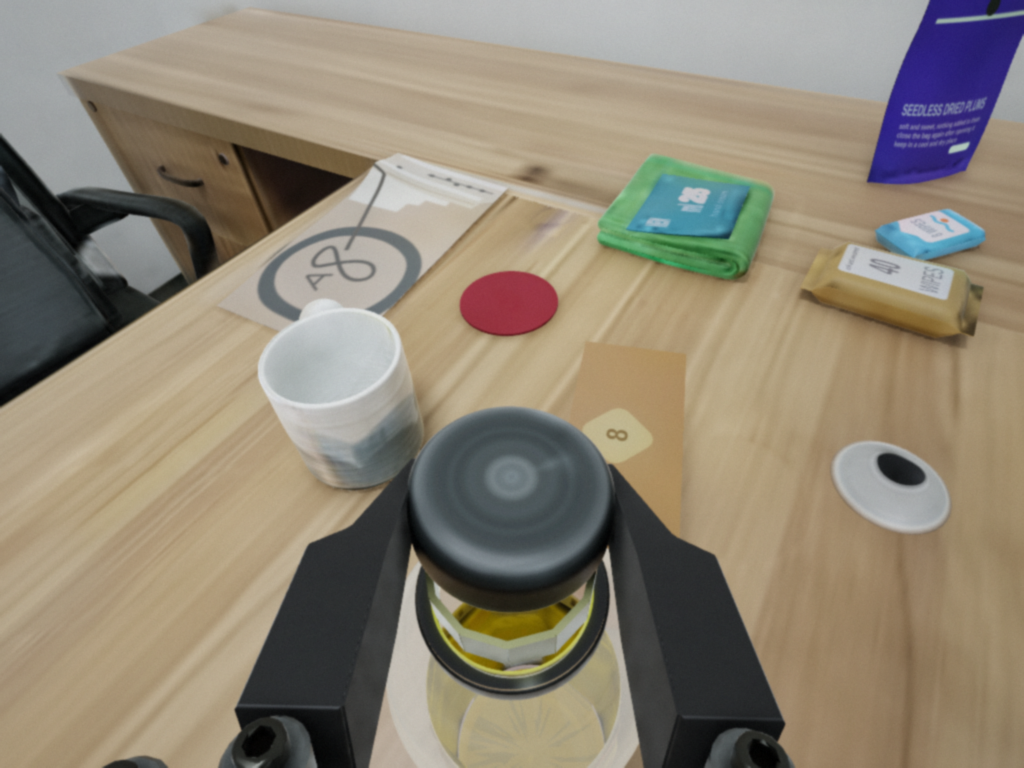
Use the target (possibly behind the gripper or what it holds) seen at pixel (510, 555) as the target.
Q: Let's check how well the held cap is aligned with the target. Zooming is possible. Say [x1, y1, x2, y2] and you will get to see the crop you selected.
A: [230, 358, 640, 768]
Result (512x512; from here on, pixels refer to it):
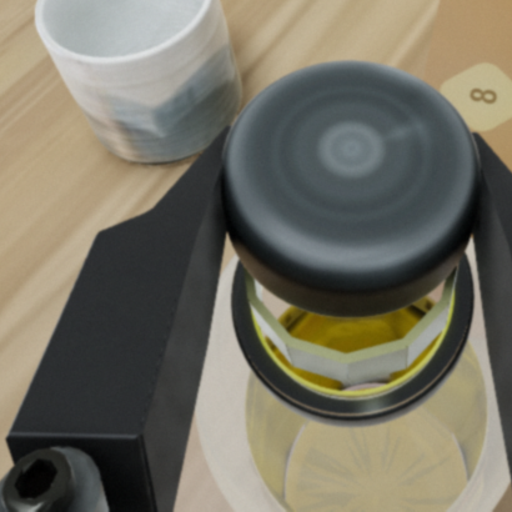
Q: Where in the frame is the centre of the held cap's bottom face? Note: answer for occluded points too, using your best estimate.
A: (349, 194)
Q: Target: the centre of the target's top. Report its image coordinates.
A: (350, 247)
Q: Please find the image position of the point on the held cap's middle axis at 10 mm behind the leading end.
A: (351, 161)
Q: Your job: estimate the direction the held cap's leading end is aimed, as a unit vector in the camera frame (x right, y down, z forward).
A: [-0.02, 0.69, 0.72]
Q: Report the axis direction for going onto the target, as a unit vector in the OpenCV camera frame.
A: [0.04, 0.67, 0.74]
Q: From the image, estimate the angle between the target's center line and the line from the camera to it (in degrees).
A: 25
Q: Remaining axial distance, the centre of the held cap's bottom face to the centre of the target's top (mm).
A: 3.2 mm
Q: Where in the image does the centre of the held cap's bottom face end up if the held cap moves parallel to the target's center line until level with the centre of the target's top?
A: (350, 204)
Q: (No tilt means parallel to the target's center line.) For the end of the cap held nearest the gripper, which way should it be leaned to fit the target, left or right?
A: left
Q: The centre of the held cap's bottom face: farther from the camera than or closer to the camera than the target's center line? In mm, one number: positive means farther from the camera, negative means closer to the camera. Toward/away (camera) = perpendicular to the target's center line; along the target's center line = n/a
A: 7.5
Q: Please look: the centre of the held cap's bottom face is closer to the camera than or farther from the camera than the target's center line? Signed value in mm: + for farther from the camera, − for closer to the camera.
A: 7.5
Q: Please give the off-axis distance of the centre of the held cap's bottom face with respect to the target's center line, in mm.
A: 7.6
